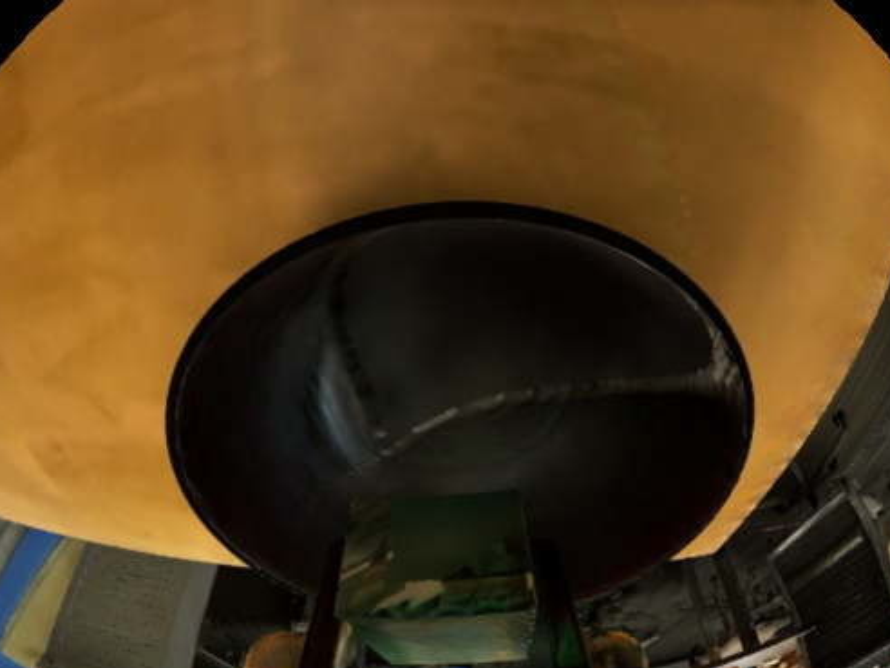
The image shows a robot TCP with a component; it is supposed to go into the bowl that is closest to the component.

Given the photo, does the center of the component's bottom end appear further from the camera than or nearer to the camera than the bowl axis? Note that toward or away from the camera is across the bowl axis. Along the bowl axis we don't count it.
Nearer

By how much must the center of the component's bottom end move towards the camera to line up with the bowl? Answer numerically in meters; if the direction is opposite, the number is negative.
-0.0073

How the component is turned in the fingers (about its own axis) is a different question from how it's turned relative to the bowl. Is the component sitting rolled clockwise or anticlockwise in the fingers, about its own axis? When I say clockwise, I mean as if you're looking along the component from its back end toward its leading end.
Anticlockwise

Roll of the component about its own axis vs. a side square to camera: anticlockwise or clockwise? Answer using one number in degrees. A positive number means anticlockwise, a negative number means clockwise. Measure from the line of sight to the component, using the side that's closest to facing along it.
+8

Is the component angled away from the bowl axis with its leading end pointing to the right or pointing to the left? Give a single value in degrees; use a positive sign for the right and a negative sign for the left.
+1
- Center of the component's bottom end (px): [446, 540]
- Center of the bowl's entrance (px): [466, 530]
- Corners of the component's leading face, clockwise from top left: [351, 500], [519, 485], [519, 567], [394, 576]
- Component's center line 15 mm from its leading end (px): [446, 593]
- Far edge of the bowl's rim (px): [466, 624]
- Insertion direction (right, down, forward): [-0.02, -0.70, 0.71]
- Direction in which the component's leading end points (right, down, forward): [-0.01, -0.70, 0.72]
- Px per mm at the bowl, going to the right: 3.5
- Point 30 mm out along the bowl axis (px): [471, 632]
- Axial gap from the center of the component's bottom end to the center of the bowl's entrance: 0.0071 m
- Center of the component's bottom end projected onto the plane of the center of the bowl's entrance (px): [446, 517]
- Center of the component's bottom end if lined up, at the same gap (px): [467, 552]
